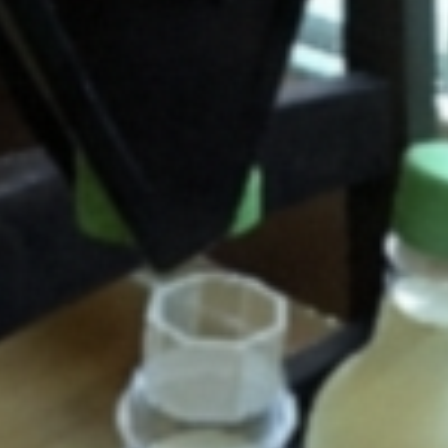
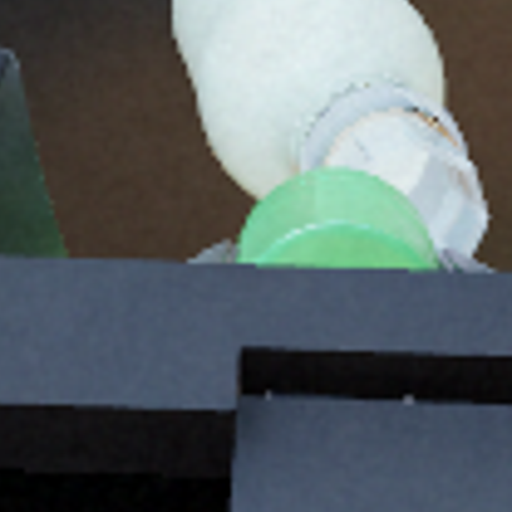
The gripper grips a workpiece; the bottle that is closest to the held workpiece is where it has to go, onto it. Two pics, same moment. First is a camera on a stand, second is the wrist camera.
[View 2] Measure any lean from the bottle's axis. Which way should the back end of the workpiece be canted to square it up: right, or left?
It should be canted right.
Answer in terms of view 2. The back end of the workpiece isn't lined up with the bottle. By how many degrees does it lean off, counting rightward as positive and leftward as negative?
-10°
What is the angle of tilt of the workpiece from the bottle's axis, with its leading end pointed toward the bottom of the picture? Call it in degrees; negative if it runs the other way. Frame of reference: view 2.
-1
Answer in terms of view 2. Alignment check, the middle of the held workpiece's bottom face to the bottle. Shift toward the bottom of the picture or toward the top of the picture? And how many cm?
Up, 0.25 cm
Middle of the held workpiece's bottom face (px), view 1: [171, 217]
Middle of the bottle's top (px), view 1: [219, 308]
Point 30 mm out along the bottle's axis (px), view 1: [238, 117]
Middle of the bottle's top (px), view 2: [417, 215]
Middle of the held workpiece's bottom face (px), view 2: [335, 266]
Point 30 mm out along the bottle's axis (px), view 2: [490, 312]
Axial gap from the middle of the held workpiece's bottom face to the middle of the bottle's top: 0.87 cm
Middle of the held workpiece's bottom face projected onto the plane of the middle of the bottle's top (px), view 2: [322, 240]
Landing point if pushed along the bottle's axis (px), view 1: [167, 268]
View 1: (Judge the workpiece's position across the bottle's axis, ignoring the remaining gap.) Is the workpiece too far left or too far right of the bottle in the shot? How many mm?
Left, 7.9 mm
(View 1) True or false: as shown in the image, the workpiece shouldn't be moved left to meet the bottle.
True
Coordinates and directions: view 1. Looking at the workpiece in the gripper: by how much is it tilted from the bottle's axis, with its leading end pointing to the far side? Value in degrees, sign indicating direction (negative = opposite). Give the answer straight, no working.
-9
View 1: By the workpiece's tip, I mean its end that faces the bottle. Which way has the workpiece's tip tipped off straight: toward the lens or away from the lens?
Toward the lens, by 9°.
